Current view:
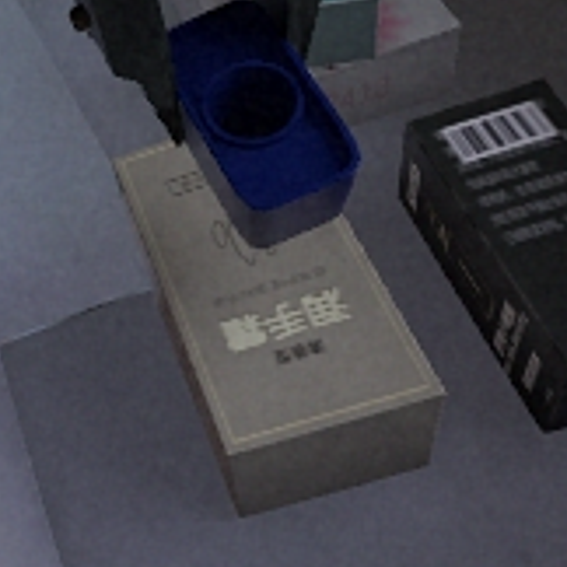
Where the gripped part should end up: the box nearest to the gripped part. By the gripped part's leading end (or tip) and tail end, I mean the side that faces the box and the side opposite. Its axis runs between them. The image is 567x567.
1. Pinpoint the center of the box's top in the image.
(255, 258)

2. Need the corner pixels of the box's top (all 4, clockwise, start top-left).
(112, 156), (280, 100), (445, 392), (224, 453)

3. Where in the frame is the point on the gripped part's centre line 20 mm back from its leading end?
(251, 109)

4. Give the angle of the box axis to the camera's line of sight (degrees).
32.2 deg

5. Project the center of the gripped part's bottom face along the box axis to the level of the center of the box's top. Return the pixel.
(257, 244)

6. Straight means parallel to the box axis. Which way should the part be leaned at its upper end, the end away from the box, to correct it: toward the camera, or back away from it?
Back away from it

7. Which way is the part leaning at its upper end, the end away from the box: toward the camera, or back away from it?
Toward the camera

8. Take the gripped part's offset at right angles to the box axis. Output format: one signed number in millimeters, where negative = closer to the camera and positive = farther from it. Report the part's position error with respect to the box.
4

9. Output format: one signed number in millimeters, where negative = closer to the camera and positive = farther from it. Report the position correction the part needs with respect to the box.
-4

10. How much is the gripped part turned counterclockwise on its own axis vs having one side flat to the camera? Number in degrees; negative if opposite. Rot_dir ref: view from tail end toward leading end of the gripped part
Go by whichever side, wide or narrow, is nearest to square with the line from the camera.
29.0

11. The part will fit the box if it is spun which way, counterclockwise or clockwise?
clockwise
